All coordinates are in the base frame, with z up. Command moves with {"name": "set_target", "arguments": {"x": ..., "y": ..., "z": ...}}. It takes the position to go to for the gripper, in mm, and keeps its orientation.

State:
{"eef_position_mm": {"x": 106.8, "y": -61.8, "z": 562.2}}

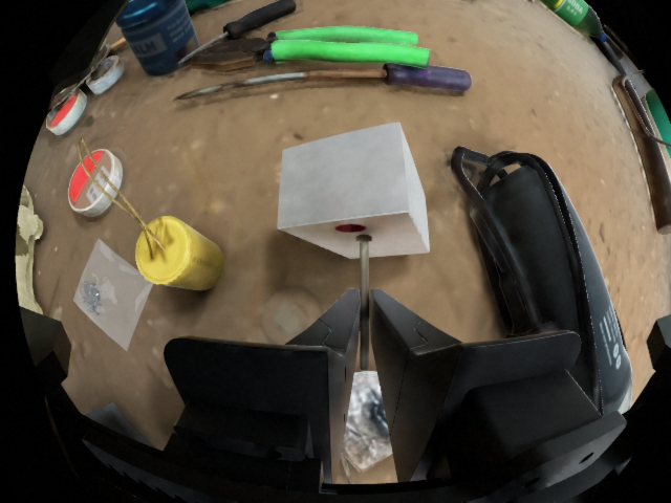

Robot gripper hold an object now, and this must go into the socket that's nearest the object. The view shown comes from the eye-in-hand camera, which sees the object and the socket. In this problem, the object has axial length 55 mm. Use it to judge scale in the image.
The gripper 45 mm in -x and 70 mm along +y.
{"name": "set_target", "arguments": {"x": 61.8, "y": 8.2, "z": 562.2}}
